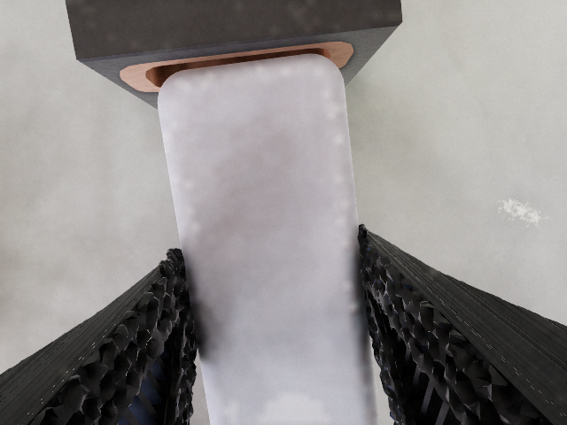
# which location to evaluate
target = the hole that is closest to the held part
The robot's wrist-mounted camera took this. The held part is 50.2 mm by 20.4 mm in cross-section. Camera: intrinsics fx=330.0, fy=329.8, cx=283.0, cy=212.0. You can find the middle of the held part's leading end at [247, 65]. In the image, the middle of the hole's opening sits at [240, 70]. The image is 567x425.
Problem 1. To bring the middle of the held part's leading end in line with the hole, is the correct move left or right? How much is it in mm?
2.3 mm left
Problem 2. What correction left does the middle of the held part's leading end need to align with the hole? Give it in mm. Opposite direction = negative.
2.3
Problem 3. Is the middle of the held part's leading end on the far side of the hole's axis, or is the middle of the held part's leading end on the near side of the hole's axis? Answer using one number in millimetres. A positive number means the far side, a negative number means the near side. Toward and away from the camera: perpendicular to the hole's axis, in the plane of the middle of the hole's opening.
-6.7
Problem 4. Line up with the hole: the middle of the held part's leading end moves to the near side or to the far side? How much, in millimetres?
6.7 mm to the far side
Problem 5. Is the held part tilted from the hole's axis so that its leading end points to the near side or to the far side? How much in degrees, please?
0°
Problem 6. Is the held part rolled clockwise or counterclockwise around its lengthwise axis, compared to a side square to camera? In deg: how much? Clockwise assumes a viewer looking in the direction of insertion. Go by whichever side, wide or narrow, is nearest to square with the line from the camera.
4° counterclockwise
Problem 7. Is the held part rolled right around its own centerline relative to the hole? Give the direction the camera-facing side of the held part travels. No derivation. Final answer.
No
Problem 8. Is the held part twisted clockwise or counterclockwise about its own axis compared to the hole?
Counterclockwise
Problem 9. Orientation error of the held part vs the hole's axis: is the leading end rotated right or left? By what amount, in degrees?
0°
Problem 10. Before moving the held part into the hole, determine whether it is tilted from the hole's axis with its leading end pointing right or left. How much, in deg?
0°
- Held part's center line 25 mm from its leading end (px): [259, 157]
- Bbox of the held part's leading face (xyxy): [170, 48, 324, 80]
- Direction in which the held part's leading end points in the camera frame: [-0.13, -0.99, -0.12]
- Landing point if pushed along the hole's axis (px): [247, 62]
